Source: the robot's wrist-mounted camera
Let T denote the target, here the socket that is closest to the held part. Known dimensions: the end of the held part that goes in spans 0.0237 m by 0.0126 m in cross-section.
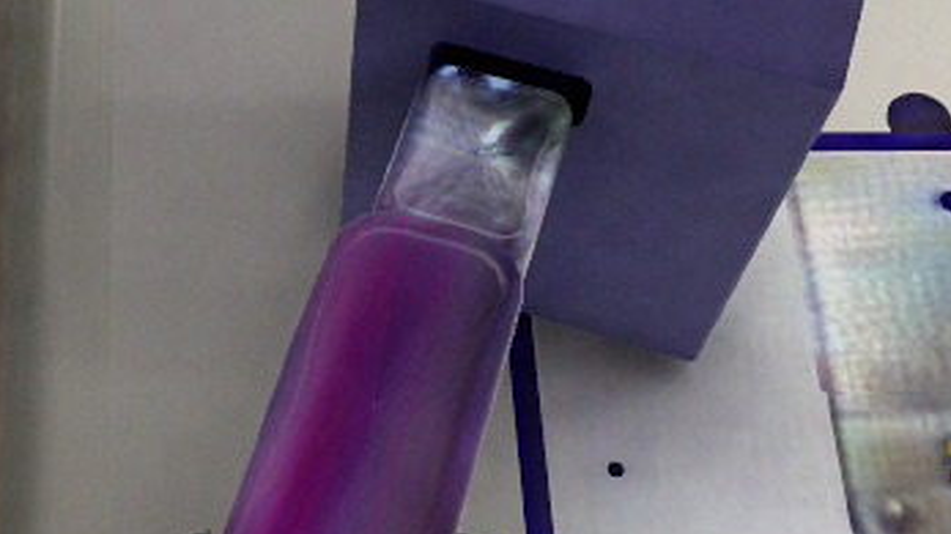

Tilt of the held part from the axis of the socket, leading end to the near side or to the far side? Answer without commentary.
Far side
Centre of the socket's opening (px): [507, 84]
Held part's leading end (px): [498, 97]
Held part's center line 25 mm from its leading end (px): [456, 221]
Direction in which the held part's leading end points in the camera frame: [0.35, -0.78, 0.51]
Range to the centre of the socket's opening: 27.3 cm
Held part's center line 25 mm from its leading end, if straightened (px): [453, 232]
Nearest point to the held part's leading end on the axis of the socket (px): [504, 92]
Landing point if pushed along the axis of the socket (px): [501, 89]
